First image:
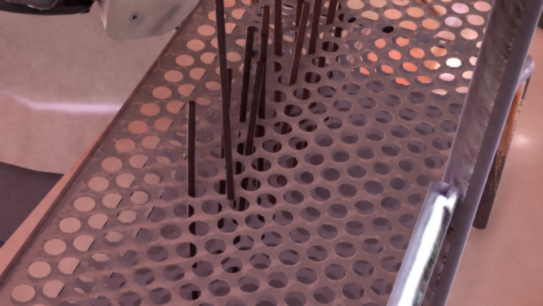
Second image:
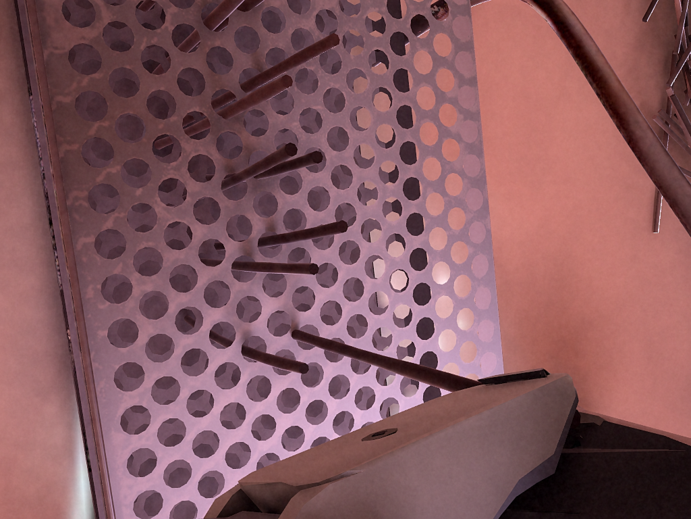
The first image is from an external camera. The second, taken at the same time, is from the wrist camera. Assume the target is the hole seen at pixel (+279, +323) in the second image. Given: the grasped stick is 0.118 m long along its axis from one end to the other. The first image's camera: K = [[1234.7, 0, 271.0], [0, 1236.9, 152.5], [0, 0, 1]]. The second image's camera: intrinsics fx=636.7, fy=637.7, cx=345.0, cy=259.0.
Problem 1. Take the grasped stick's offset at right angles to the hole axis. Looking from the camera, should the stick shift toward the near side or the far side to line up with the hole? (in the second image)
Near side

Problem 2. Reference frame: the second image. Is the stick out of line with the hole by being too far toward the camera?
No

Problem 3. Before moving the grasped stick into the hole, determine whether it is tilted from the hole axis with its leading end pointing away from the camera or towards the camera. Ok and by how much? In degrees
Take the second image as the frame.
Away, 7°

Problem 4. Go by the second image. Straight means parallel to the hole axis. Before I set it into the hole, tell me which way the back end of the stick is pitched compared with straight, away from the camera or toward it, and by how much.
Toward the camera by 7°

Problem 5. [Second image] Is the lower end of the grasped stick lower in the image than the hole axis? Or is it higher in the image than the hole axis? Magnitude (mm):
Lower, 2 mm
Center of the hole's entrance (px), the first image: (223,187)
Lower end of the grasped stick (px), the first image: (231,197)
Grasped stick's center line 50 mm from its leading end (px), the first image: (224,90)
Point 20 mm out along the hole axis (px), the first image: (225,149)
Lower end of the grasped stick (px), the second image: (296,334)
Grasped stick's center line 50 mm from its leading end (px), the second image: (364,355)
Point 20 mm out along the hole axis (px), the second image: (308,331)
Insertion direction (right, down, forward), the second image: [-0.50, -0.02, 0.87]
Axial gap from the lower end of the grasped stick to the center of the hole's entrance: 0 mm
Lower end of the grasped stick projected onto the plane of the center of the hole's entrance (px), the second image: (295,334)
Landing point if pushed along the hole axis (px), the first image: (231,198)

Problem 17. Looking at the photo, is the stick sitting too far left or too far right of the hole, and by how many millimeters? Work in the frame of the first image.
Too far right, 3 mm
